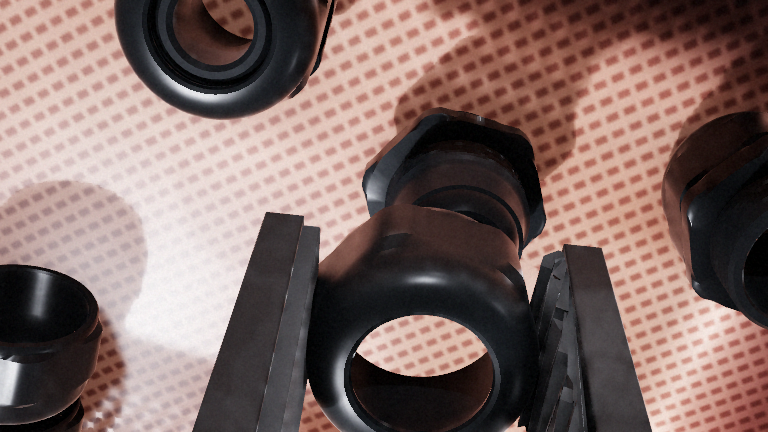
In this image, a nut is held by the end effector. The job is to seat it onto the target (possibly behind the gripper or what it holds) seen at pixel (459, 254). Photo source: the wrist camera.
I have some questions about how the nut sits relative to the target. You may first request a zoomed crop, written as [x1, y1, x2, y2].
[290, 132, 590, 432]
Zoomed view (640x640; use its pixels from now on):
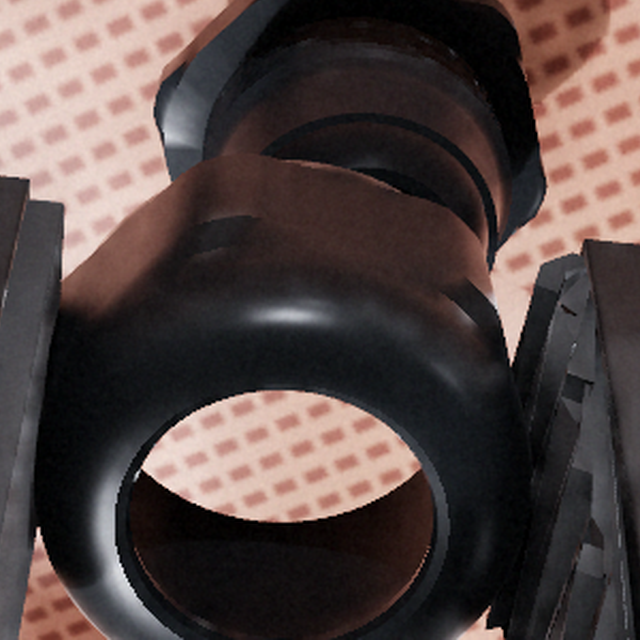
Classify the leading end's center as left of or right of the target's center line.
left
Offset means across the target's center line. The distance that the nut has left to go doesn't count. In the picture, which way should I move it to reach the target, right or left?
right
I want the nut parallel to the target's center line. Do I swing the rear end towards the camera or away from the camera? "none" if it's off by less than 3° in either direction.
none
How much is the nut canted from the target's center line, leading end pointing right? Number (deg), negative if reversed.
0
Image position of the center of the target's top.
[361, 261]
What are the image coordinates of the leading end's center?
[280, 358]
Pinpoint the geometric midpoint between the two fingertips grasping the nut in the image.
[286, 348]
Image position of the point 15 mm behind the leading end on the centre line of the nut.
[280, 448]
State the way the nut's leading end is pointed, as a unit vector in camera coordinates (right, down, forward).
[0.04, -0.39, 0.92]
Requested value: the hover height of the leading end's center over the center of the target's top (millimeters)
18.4
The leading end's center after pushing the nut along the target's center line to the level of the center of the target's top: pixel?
[279, 260]
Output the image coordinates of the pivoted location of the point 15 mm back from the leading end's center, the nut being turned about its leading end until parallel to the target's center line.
[280, 454]
